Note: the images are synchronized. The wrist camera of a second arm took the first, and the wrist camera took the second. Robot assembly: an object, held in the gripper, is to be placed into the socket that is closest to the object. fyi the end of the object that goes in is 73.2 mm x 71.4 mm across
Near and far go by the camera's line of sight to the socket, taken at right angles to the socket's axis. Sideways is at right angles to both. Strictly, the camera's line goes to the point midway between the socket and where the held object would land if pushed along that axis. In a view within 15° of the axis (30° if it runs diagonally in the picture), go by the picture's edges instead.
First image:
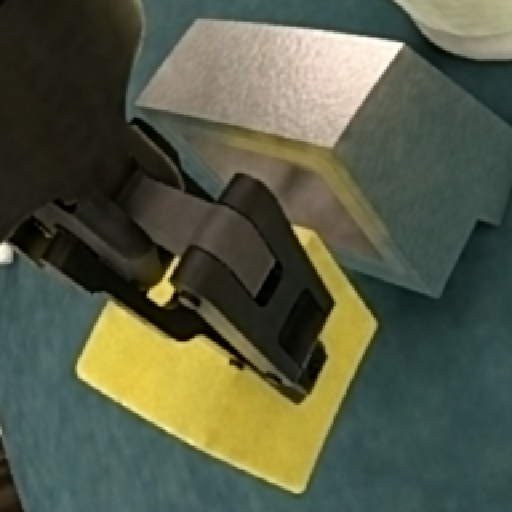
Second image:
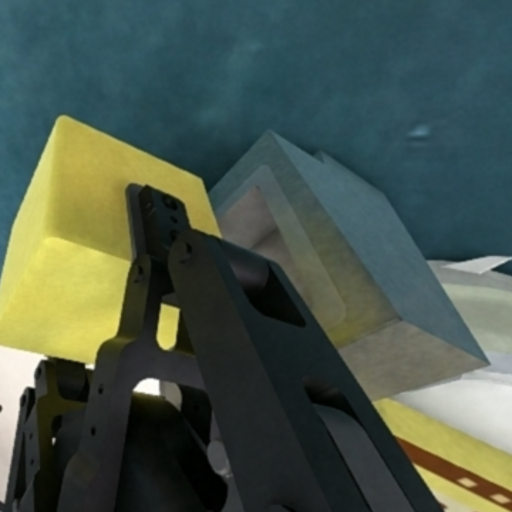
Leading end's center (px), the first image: (280, 256)
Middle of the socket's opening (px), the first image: (284, 199)
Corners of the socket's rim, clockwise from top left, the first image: (177, 132), (315, 167), (391, 264), (264, 222)
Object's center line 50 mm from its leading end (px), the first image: (215, 378)
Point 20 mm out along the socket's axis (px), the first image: (259, 246)
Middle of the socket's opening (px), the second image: (216, 283)
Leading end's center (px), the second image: (168, 276)
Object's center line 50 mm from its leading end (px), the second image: (74, 243)
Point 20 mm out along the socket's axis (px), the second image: (182, 268)
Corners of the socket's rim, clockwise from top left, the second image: (164, 271), (256, 182), (319, 307), (176, 386)
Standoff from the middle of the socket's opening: 20.1 mm
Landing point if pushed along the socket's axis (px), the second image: (201, 290)
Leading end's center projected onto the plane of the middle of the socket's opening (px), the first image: (305, 208)

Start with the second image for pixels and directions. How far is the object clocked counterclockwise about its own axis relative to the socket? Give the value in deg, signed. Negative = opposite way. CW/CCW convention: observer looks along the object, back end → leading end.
-0.5

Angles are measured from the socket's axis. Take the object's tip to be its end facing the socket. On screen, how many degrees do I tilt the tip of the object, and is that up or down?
3.1°, down

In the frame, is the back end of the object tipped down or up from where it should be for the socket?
down

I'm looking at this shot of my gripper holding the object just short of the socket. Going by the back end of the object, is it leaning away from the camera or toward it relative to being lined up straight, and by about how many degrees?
Toward the camera, 4.3°

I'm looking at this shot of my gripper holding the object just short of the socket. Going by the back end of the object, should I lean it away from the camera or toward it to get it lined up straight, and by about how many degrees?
Away from the camera, 4.3°

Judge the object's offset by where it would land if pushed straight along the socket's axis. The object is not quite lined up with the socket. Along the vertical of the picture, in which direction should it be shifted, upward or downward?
Upward

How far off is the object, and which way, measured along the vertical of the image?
6.2 mm toward the bottom

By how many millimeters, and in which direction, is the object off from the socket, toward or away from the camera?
8.3 mm away from the camera

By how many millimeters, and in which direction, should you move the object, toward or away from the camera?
8.3 mm toward the camera
